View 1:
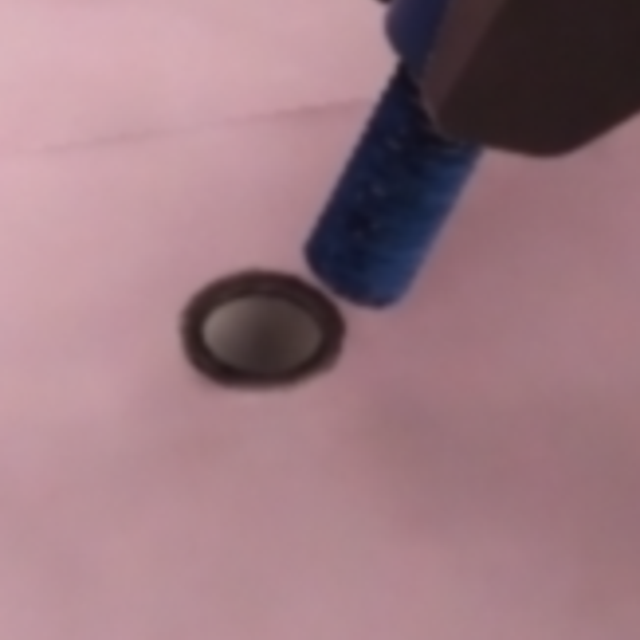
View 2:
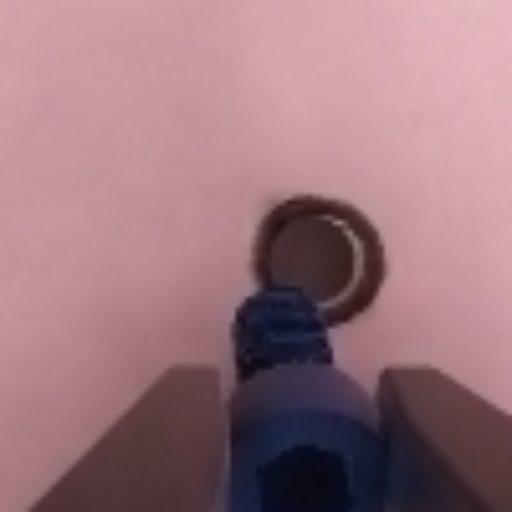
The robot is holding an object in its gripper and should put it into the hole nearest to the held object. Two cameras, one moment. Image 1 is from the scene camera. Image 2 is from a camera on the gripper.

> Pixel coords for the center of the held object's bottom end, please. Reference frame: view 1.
(352,273)
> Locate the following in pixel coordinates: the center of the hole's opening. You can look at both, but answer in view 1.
(261,330)
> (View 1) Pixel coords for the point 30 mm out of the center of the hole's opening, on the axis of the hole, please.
(279,24)
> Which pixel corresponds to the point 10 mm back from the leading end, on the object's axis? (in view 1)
(408,168)
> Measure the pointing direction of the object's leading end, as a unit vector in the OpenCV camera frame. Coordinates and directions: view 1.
[-0.30, 0.74, 0.60]
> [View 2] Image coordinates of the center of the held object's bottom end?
(278,325)
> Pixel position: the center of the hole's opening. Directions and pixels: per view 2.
(316,262)
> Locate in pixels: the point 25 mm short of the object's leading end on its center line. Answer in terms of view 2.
(302,467)
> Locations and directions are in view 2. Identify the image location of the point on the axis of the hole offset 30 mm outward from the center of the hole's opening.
(345,270)
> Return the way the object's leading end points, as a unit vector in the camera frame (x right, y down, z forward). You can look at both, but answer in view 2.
[0.01, -0.20, 0.98]
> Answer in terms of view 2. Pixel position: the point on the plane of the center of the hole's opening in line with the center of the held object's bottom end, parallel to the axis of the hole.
(274,319)
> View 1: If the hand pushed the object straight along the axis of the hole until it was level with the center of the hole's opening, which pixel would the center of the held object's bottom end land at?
(345,355)
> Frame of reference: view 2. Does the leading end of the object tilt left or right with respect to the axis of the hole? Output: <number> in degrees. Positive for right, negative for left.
-2
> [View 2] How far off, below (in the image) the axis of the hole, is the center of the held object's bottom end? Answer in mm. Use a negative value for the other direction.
+5.3
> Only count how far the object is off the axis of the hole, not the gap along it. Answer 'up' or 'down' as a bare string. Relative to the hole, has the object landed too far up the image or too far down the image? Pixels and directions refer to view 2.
down
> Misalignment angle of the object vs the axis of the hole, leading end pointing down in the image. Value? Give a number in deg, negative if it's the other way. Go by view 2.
-21
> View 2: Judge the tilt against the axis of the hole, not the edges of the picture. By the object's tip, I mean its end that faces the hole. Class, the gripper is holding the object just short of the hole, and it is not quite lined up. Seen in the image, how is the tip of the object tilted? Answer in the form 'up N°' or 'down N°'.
up 21°
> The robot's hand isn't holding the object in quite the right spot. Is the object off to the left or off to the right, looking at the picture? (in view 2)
It's off to the left.
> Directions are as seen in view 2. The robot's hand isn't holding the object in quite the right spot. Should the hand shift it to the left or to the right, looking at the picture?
It should shift it to the right.
